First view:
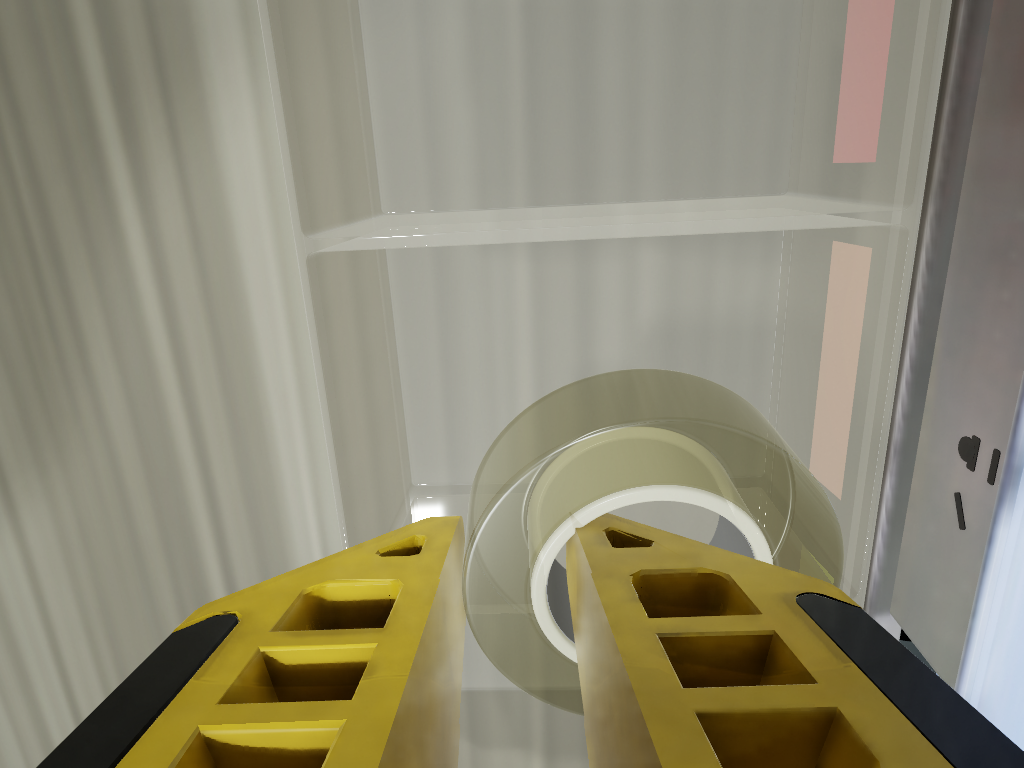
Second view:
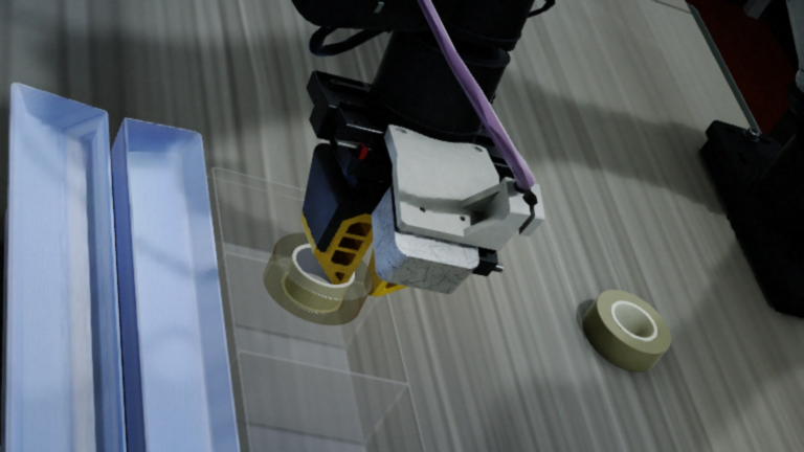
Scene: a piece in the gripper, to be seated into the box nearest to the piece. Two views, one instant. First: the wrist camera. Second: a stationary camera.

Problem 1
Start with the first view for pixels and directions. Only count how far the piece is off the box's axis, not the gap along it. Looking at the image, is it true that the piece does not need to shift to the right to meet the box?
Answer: Yes

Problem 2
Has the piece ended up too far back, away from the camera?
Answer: Yes

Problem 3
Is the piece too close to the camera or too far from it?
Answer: Too far

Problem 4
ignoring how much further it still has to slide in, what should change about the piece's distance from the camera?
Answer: make it closer

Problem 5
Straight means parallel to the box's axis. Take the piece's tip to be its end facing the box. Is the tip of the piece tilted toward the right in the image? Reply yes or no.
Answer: no

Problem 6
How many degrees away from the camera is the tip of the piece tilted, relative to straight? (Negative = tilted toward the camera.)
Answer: -6°
